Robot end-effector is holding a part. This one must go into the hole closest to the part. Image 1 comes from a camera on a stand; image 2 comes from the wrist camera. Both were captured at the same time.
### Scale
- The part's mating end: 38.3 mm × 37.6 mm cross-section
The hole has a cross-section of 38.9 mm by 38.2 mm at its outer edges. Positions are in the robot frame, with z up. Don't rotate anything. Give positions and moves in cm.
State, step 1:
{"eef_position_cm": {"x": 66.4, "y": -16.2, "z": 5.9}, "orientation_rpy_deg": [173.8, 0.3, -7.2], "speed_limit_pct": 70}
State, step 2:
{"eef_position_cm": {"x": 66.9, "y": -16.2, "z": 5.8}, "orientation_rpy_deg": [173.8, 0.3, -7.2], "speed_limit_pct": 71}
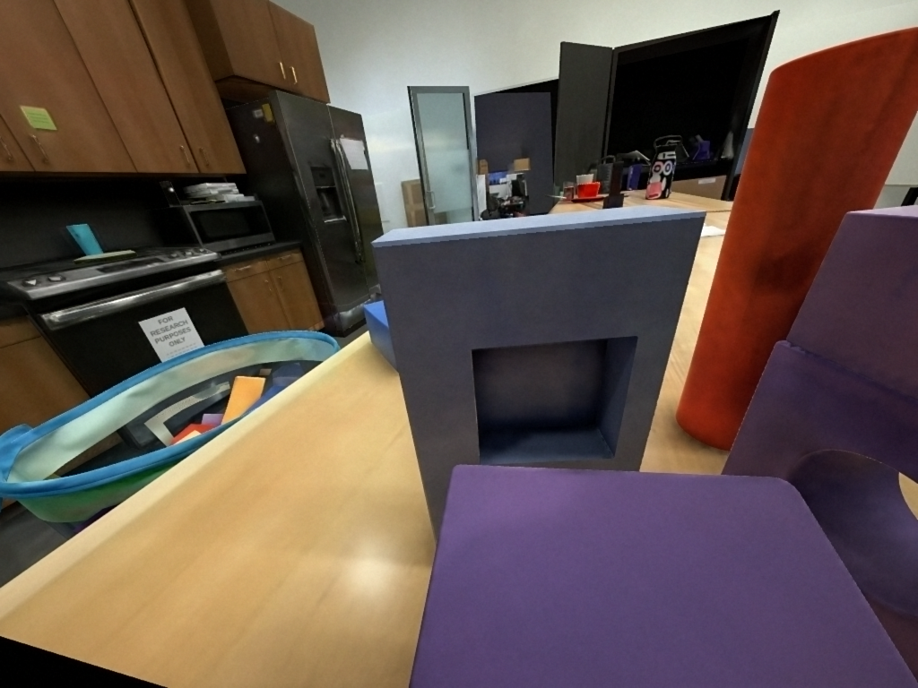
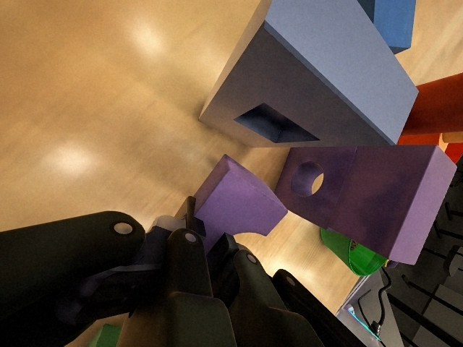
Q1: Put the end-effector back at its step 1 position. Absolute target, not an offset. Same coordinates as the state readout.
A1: {"x": 66.4, "y": -16.2, "z": 5.9}

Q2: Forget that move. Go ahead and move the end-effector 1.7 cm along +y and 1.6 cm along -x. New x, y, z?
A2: {"x": 65.3, "y": -14.5, "z": 5.8}
